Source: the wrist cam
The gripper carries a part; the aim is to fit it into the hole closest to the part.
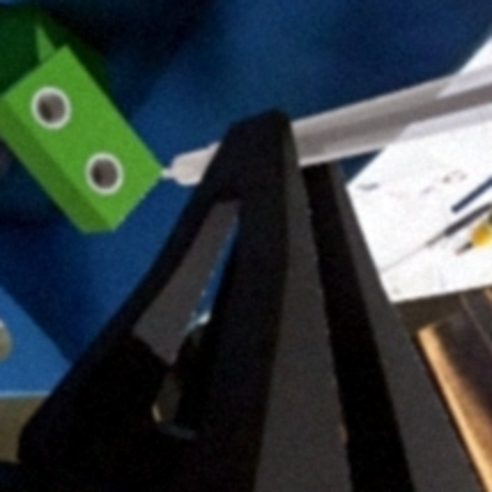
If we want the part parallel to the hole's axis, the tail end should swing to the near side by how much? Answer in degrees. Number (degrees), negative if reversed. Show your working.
Leading end at [164, 174]
50 mm back along its center line: [309, 140]
If it were straight, that would be at [312, 137]
The difference has a component of 4.0 px to the near side
At about 3.68 px/mm, that's 4.0 / 3.68 = 1.1 mm
Its tail end leans asin(1.1 / 50) = 1° that way, so its leading end points to the far side
=> -1
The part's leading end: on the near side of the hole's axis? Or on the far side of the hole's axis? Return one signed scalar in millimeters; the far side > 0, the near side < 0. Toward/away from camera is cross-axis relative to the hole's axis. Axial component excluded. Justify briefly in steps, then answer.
Leading end at [164, 174], hole at [104, 173]
Gap along the axis ≈ 27.6 mm
Pushed straight in, it lands at [111, 186]
Its miss has a component of 3.1 px to the far side
Scale that way ≈ 3.11 px/mm
Offset = 3.1 / 3.11 = 1.0 mm
=> 1.0
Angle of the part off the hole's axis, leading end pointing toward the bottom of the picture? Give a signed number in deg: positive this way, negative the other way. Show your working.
Leading end at [164, 174]
50 mm back along its center line: [309, 140]
If it were straight, that would be at [312, 137]
The difference has a component of 2.3 px toward the bottom of the picture
At about 5.43 px/mm, that's 2.3 / 5.43 = 0.4 mm
Its tail end leans asin(0.4 / 50) = 0° that way
=> 0
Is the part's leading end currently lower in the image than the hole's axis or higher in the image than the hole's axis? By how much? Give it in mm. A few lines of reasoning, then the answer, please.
Leading end at [164, 174], hole at [104, 173]
Gap along the axis ≈ 27.6 mm
Pushed straight in, it lands at [111, 186]
Its miss has a component of 13.9 px toward the bottom of the picture
Scale that way ≈ 3.58 px/mm
Offset = 13.9 / 3.58 = 3.9 mm
=> 3.9 mm lower
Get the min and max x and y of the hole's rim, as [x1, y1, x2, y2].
[90, 157, 118, 189]
